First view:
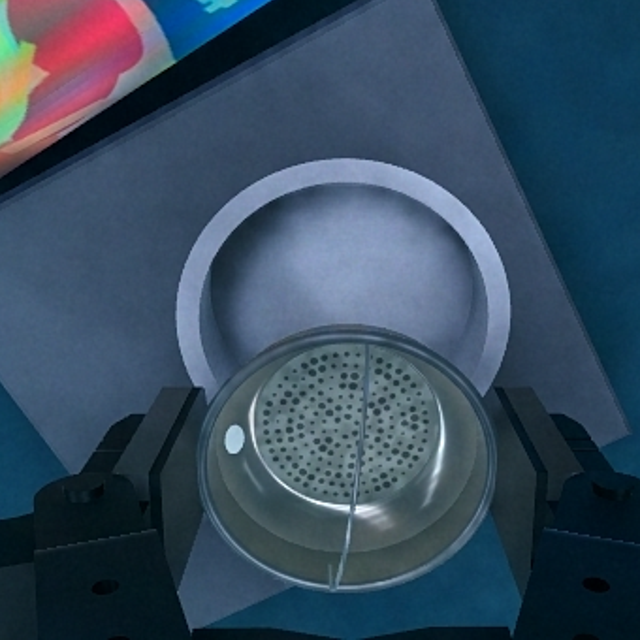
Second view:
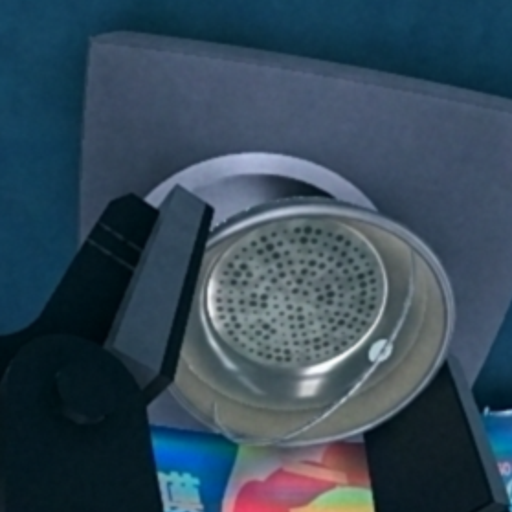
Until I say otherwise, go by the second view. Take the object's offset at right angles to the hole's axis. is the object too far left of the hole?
no

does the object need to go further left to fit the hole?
yes

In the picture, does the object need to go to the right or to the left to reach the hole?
It needs to go to the left.

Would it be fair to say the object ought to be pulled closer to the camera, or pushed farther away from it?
pushed

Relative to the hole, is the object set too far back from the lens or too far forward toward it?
Too far forward toward the lens, 9.5 mm.

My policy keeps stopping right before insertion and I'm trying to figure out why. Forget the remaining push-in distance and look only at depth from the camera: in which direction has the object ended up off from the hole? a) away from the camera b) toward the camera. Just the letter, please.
b
